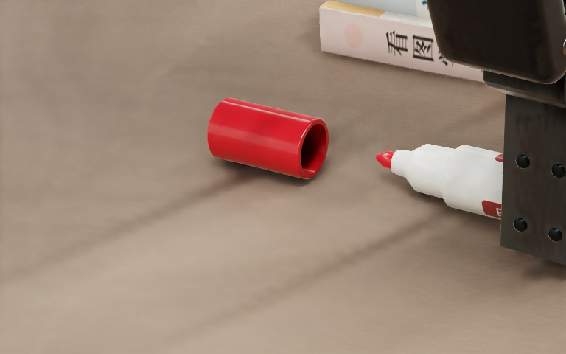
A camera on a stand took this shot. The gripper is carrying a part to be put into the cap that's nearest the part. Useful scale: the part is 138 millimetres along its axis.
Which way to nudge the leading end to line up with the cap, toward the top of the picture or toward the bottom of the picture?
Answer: down

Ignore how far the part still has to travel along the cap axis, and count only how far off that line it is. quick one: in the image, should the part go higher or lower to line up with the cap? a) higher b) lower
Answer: b

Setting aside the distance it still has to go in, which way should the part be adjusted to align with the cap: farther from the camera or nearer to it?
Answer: Nearer

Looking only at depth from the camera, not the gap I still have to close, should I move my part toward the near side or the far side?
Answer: Toward the near side.

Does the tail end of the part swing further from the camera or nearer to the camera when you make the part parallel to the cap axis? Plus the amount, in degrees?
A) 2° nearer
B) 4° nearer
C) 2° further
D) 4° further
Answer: D

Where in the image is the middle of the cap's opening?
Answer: [313, 149]

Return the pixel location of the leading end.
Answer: [377, 157]

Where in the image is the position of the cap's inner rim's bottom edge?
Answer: [307, 174]

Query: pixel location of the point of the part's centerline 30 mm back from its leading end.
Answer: [476, 180]

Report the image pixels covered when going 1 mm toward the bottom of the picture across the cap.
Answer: 3.8

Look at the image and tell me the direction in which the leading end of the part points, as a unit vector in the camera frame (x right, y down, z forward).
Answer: [-0.82, -0.21, 0.53]

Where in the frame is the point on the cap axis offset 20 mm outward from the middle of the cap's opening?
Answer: [380, 164]

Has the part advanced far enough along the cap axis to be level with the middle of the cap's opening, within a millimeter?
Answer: no

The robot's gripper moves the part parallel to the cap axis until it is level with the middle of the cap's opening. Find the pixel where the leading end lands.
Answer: [328, 145]

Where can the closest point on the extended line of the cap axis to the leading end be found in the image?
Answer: [363, 160]
